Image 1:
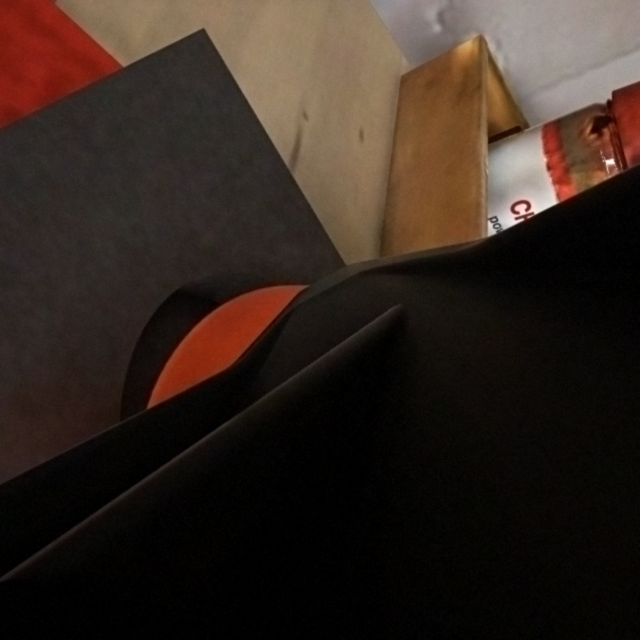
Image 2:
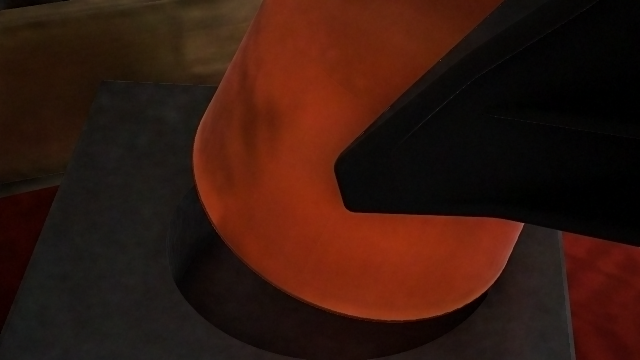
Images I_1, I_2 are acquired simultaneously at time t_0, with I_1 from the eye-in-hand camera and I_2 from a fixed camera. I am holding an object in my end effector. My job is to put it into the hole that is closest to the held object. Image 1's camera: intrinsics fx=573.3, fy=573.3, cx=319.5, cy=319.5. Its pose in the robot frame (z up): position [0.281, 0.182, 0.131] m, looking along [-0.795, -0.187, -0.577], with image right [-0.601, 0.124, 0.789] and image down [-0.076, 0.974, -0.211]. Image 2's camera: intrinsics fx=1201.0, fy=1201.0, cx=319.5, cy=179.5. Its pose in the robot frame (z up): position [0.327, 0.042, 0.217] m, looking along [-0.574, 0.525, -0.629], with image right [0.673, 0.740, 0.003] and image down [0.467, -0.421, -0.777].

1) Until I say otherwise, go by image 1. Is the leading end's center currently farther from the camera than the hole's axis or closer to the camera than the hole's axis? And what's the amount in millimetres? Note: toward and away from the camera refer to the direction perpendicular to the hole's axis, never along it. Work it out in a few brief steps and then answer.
Image 1: leading end at (304, 451), hole at (262, 426)
Image 2: leading end at (356, 183), hole at (333, 236)
Let g be the gap along the axis, d the offset away from image 1's camera, and s the offset downward in image 1
s ≈ 6.7 mm
In image 1 it looks 8.4 mm out along the axis: 0.73 g + 0.68 d - 0.02 s = 8.4
In image 2 it looks 4.9 mm across the axis (right is positive): -0.68 d + 0.73 s = 4.9
Solving: g = 11.7 mm, d = 0.0 mm
So: 0.0 mm
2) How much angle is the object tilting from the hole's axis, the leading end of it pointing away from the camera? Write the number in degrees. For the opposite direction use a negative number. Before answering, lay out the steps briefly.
If it were straight, the object would be seen about 51° from end-on
It's seen about 35° from end-on
Its tail end leans 51 - 35 = 16° closer to the camera, so its leading end points farther from the camera
So: 16
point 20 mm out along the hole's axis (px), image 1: (331, 416)
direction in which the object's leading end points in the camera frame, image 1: [-0.59, 0.13, 0.80]
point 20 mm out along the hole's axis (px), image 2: (334, 166)
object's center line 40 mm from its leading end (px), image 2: (415, 52)
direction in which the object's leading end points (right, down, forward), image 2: [-0.27, 0.64, 0.72]
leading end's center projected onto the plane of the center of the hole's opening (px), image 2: (355, 224)
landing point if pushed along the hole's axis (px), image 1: (264, 456)
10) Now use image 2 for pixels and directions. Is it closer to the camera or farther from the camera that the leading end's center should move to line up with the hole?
closer
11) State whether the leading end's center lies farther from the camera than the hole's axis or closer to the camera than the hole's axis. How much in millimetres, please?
farther, 4.6 mm
